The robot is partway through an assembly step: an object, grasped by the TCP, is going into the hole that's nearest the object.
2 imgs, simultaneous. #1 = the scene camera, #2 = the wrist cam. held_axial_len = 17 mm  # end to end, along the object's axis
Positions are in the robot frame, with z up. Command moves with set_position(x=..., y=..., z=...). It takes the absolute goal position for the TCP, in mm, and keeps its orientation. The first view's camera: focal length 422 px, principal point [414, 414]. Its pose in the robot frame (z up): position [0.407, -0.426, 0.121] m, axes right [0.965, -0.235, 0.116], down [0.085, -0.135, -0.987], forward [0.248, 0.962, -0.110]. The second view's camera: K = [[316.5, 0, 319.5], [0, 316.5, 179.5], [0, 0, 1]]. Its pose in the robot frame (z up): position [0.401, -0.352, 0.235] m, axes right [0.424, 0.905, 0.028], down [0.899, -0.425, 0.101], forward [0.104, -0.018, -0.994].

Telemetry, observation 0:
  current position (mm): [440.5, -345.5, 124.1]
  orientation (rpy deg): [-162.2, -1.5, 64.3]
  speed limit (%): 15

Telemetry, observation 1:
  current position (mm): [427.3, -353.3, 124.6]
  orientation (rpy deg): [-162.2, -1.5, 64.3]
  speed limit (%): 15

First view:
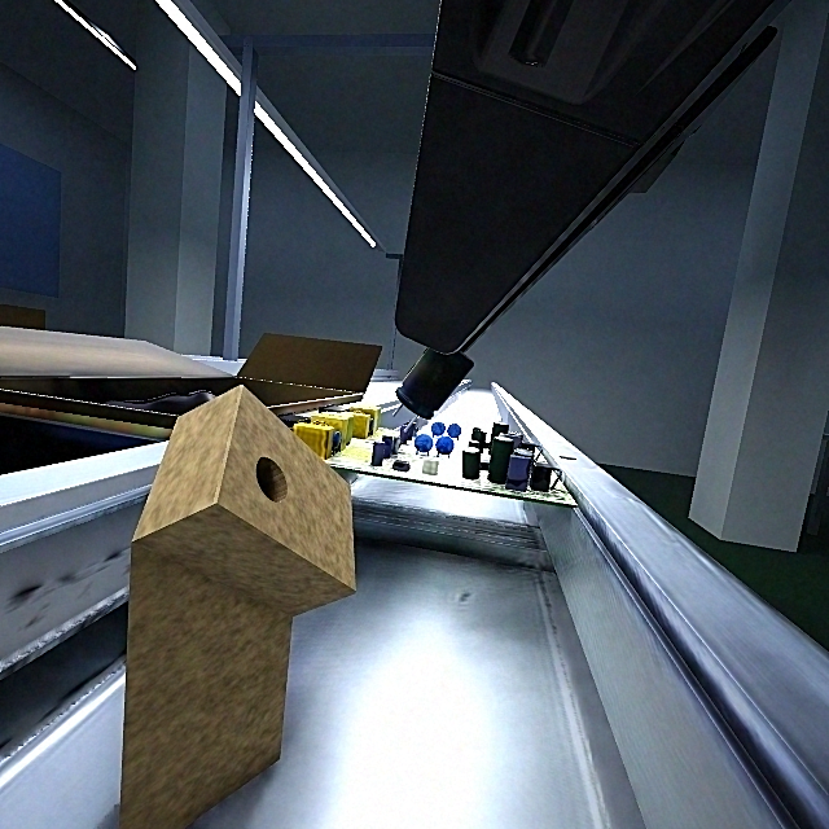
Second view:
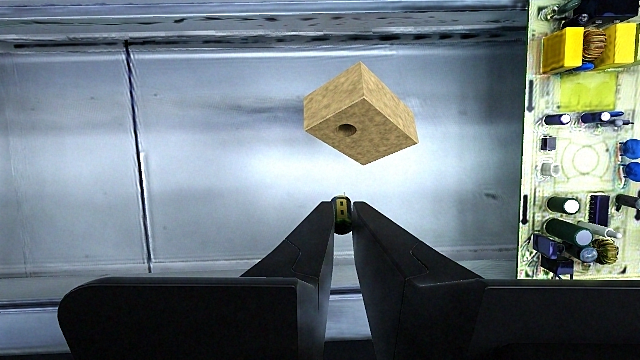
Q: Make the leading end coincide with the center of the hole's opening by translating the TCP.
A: set_position(x=404.9, y=-338.9, z=108.7)
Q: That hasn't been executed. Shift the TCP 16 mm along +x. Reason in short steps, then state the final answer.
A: Now at [427.3, -353.3, 124.6]
Move by [16.0, 0.0, 0.0]
x: 427.3 + 16.0 = 443.3
y: -353.3 + 0.0 = -353.3
z: 124.6 + 0.0 = 124.6
Answer: set_position(x=443.3, y=-353.3, z=124.6)
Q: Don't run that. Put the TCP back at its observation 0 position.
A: set_position(x=440.5, y=-345.5, z=124.1)
